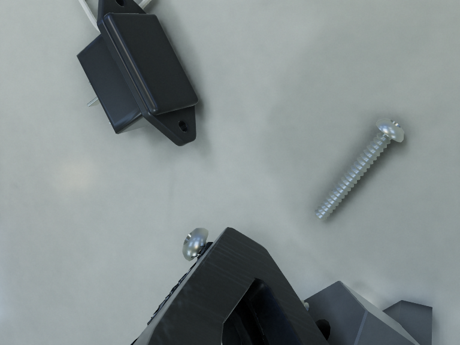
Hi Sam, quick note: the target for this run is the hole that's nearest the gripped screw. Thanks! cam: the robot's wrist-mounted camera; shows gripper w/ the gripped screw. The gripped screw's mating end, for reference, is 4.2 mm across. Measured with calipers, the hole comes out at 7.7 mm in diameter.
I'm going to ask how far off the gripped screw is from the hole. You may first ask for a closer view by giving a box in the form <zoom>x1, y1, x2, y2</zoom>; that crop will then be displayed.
<zoom>260, 245, 360, 345</zoom>
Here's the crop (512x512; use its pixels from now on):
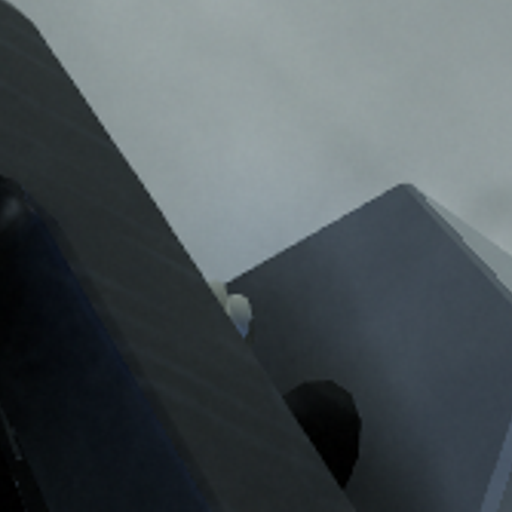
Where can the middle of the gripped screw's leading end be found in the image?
(237, 345)
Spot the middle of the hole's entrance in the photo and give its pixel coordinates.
(297, 458)
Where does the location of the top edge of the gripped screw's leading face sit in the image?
(260, 305)
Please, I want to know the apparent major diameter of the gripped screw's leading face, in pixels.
91
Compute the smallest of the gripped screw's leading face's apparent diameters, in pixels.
46
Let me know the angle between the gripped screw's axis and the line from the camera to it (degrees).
60.4
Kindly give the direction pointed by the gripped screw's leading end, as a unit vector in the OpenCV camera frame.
[0.80, 0.54, 0.24]
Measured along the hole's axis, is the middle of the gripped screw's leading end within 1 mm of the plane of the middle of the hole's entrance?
no
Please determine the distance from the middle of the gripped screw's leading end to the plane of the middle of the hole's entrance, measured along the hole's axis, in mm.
3.3
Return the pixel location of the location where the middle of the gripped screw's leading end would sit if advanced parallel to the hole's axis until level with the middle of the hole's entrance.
(287, 379)
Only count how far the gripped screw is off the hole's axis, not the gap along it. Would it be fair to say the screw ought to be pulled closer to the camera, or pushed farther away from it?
pulled
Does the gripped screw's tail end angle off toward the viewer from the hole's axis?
no
